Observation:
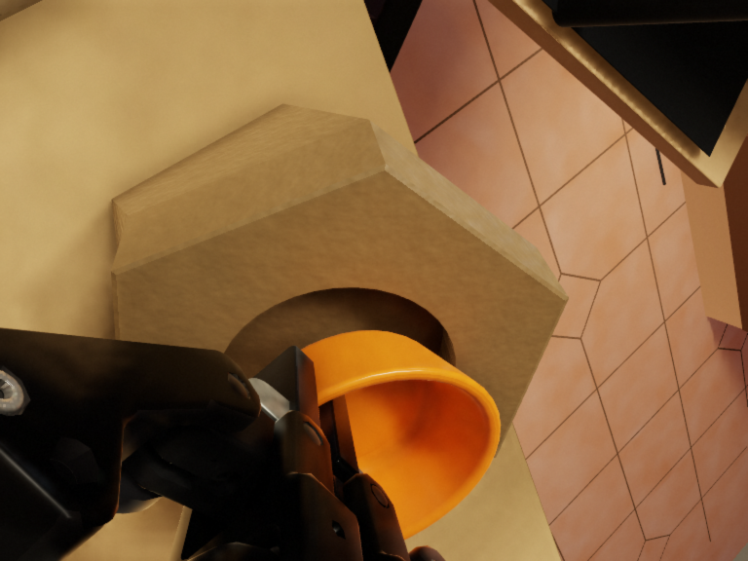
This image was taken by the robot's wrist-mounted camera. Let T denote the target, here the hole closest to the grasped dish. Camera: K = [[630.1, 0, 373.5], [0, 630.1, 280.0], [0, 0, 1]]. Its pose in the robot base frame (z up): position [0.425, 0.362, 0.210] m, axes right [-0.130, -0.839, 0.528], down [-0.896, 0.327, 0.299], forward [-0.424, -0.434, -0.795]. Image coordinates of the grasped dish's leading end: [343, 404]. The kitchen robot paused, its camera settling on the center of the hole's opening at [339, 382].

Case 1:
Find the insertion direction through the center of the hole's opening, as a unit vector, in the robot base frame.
[0.22, -0.41, -0.89]

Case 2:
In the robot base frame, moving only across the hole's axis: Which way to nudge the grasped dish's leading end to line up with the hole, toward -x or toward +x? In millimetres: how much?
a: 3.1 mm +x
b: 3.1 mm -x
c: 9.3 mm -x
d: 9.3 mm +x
a

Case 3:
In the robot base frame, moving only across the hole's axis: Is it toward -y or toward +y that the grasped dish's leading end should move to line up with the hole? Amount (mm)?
+y, 0.5 mm

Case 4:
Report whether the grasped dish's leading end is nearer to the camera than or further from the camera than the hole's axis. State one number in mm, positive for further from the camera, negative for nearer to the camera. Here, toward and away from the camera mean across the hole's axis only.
+3.2

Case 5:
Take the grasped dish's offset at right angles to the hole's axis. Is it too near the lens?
No

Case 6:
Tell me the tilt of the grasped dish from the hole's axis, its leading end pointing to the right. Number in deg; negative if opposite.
-10

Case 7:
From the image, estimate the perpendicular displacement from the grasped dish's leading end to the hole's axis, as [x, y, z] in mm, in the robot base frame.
[3.1, 0.5, 0.6]

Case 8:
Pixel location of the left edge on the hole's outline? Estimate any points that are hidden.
[219, 401]

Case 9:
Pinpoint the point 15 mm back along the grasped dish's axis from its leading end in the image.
[358, 442]

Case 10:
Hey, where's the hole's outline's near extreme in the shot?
[325, 289]

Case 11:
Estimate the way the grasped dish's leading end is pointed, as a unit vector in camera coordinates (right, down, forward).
[-0.33, -0.57, 0.75]

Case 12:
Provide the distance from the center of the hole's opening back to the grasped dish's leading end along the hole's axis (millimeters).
6.2 mm

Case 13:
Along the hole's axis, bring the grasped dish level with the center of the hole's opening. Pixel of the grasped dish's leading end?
[341, 389]

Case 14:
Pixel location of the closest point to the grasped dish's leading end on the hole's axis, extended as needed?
[341, 397]
